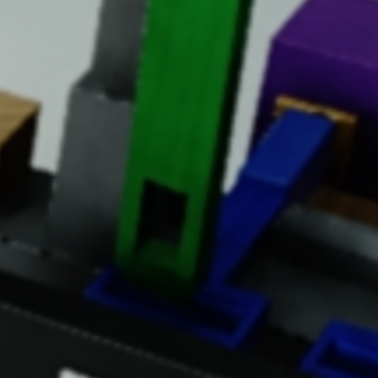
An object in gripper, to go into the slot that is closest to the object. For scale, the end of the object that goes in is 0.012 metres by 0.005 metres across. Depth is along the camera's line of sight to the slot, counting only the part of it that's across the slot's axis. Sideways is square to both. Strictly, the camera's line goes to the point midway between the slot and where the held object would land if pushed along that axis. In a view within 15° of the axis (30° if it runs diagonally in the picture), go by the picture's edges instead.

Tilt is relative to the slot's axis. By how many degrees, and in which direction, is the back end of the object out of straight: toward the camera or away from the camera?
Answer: 5.4°, toward the camera
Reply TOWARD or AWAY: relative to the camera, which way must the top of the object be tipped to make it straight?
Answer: AWAY
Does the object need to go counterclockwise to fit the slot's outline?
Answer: Yes
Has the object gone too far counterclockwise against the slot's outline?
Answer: No
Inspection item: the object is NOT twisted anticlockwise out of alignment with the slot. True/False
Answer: True
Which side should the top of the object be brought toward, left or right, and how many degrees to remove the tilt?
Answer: Right, 1.8°
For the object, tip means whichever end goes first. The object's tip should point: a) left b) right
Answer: a
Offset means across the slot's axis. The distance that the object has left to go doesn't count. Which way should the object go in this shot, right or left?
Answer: It should go right.
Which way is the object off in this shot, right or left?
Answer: It's off to the left.
